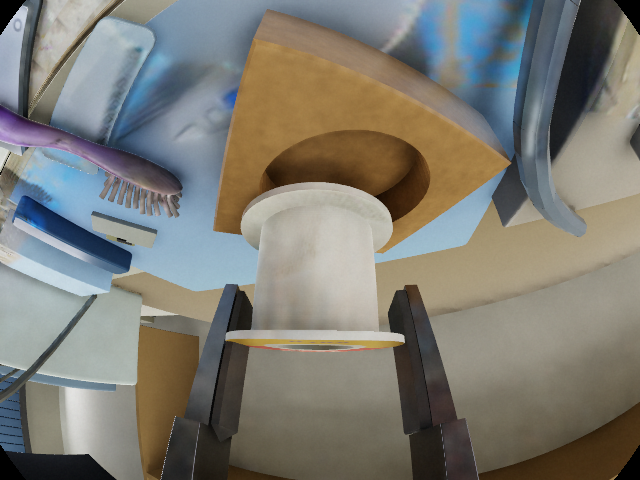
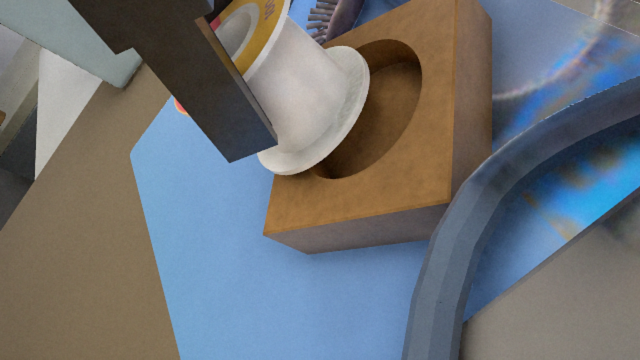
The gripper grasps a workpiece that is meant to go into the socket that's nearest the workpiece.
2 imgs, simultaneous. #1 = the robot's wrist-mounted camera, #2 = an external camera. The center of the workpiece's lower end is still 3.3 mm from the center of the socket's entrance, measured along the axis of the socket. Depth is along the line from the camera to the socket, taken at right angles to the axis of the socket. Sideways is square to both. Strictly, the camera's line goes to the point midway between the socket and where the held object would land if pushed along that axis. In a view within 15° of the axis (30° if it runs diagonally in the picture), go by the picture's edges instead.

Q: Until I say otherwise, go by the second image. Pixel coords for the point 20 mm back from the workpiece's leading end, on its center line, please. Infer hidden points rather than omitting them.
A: [269, 77]
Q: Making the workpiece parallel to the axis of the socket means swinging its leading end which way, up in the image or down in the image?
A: Up
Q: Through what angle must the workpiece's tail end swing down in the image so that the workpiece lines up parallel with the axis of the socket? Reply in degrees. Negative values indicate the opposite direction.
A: +3
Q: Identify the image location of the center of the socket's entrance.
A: [354, 107]
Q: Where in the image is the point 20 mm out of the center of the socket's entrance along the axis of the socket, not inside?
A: [312, 74]
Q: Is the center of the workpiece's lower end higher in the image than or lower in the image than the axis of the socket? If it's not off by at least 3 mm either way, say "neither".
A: Lower
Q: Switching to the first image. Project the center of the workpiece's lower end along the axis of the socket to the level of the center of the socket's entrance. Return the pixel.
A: [316, 221]
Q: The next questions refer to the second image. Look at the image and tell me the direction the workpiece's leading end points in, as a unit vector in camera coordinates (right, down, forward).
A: [0.66, 0.45, 0.60]
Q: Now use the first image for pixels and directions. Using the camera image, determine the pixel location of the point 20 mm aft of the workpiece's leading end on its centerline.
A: [315, 288]
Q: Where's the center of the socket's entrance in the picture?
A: [346, 195]
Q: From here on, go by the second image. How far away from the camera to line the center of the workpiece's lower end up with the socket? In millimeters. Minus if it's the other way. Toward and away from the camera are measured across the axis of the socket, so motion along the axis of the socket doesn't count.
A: -14.3
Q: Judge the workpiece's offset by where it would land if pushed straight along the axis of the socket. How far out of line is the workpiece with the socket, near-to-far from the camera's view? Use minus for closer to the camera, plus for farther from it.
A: +14.3 mm
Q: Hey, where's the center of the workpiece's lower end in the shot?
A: [311, 110]
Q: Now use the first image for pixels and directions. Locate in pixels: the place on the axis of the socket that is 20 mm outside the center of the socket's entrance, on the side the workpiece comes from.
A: [354, 259]
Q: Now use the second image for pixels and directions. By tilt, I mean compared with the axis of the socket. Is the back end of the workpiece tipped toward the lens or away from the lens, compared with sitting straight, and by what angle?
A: Away from the lens, 3°
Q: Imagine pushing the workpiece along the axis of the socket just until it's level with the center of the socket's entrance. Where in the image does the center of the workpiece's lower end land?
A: [317, 115]
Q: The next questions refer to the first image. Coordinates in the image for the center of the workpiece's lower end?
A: [316, 230]
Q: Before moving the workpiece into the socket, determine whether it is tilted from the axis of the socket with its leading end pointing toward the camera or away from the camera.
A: Away
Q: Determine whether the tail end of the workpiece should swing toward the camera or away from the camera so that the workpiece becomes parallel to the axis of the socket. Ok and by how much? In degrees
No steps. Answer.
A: 2° away
